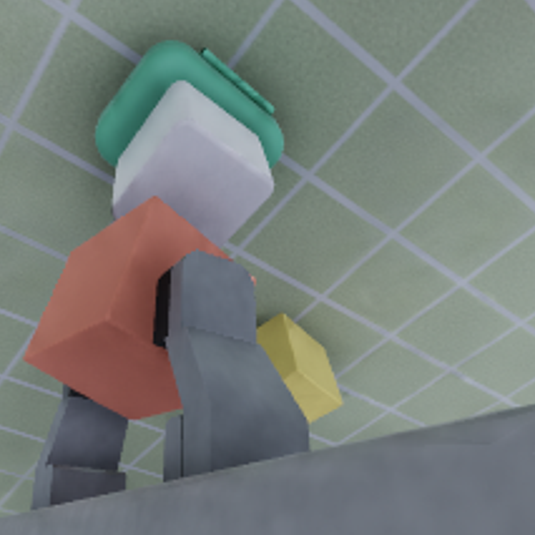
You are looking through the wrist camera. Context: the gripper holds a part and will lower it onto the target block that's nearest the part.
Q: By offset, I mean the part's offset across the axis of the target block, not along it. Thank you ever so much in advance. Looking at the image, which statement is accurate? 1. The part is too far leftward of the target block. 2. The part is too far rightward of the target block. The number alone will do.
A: 1

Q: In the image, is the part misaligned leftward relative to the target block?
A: Yes

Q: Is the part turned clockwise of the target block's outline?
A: Yes.

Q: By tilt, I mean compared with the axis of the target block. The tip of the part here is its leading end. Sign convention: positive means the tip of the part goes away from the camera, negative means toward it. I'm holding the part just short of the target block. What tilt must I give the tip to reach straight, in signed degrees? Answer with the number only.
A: 11.6

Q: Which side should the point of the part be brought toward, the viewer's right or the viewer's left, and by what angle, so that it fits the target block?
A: The viewer's left, 18.3°

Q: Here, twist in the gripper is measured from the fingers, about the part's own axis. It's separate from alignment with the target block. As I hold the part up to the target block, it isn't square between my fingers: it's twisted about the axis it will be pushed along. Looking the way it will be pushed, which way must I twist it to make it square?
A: Counterclockwise

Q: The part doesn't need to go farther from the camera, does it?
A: No, it doesn't.

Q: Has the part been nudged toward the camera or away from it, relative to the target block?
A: Away from it

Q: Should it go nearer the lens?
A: Yes
